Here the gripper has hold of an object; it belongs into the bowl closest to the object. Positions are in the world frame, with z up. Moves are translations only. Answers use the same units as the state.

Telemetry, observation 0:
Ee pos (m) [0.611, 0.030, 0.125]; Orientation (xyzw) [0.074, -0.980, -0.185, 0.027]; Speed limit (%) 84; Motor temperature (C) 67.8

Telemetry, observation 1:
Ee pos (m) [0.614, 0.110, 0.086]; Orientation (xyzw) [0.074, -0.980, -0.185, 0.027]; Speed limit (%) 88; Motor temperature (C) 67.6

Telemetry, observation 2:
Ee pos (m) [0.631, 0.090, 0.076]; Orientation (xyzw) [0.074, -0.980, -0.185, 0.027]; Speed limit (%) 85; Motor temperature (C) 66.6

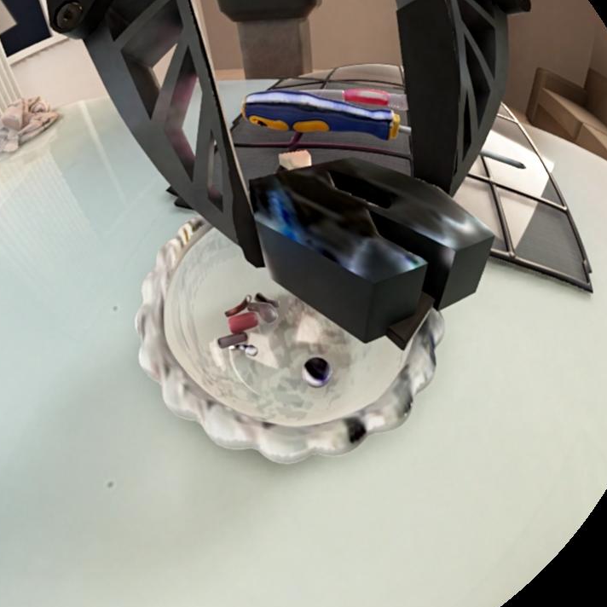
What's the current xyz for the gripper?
[0.631, 0.090, 0.076]

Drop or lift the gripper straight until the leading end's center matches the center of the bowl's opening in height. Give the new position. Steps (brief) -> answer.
Now at [0.631, 0.090, 0.076]
Move by [0.000, 0.000, -0.008]
x: 0.631 + 0.000 = 0.631
y: 0.090 + 0.000 = 0.090
z: 0.076 - 0.008 = 0.068
=> [0.631, 0.090, 0.068]

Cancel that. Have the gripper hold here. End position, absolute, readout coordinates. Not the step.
[0.631, 0.090, 0.076]
